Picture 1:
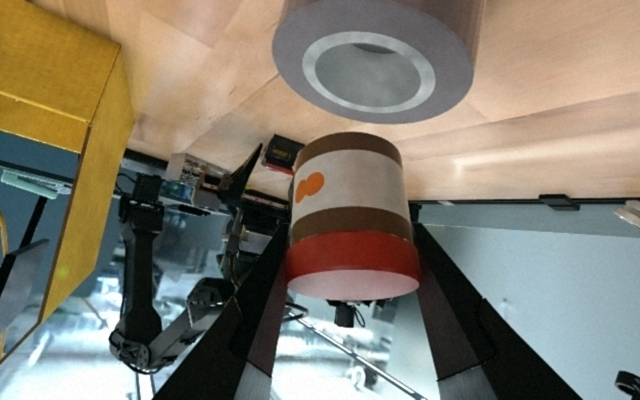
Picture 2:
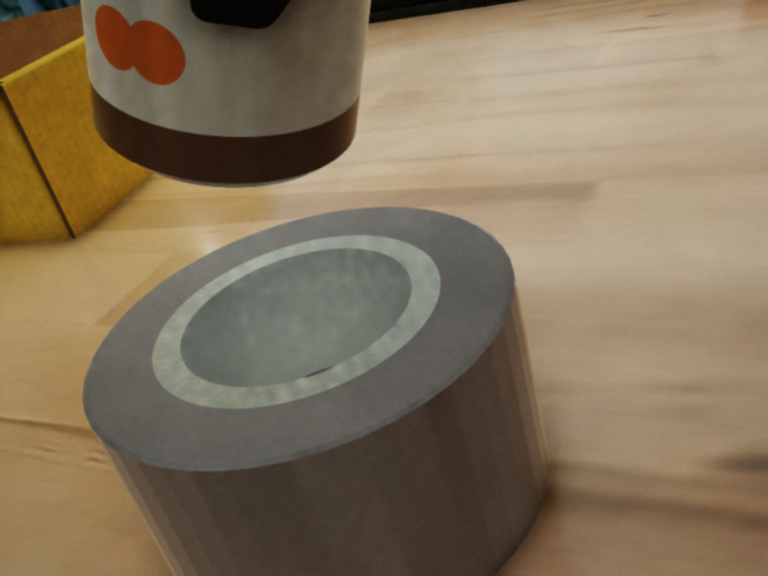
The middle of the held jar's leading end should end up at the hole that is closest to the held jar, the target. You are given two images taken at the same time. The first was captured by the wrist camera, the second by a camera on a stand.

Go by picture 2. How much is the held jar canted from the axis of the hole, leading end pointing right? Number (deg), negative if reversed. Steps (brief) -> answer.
Leading end at (228, 124)
10 mm back along its center line: (228, 70)
If it were straight, that would be at (208, 68)
The difference has a component of 18.6 px right
At about 6.05 px/mm, that's 18.6 / 6.05 = 3.1 mm
Its tail end leans asin(3.1 / 10) = 18° that way, so its leading end points left
Final answer: -18

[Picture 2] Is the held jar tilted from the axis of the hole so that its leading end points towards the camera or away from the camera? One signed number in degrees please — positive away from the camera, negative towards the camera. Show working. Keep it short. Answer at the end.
If it were straight, the held jar would be seen about 74° from end-on
It's seen about 61° from end-on
Its tail end leans 74 - 61 = 13° towards the camera, so its leading end points away from the camera
Final answer: +13

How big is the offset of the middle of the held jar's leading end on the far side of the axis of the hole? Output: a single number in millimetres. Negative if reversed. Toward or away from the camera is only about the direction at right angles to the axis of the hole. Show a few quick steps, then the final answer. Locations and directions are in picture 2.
Picture 2: leading end at (228, 124), hole at (295, 310)
Picture 1: leading end at (347, 163), hole at (366, 80)
Let g be the gap along the axis, d the offset away from picture 2's camera, and s the offset to the right in picture 2
s ≈ 0.0 mm
In picture 2 it looks 34.1 mm out along the axis: 0.87 g + 0.49 d = 34.1
In picture 1 it looks 0.3 mm across the axis (right is positive): -1.0 d - 0.07 s = 0.3
Solving: g = 39.4 mm, d = -0.3 mm
Final answer: -0.3

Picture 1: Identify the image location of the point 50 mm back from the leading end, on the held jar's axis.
(351, 282)

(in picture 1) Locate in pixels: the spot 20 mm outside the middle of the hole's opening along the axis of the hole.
(356, 121)

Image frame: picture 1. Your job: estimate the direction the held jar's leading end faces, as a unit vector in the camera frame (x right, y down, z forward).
[0.02, -0.88, 0.48]

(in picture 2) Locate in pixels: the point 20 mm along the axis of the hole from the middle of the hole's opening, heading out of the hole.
(263, 221)

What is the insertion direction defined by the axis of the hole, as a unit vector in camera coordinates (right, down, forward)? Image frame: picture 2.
[0.24, 0.83, 0.50]

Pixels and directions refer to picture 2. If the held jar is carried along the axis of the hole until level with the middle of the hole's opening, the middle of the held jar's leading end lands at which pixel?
(295, 310)

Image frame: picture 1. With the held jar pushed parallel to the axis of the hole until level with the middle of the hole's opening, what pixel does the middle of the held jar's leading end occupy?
(366, 80)

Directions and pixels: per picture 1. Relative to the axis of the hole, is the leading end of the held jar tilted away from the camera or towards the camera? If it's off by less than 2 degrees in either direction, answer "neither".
Away

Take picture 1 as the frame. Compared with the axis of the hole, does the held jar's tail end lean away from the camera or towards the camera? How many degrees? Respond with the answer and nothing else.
Towards, 19 degrees
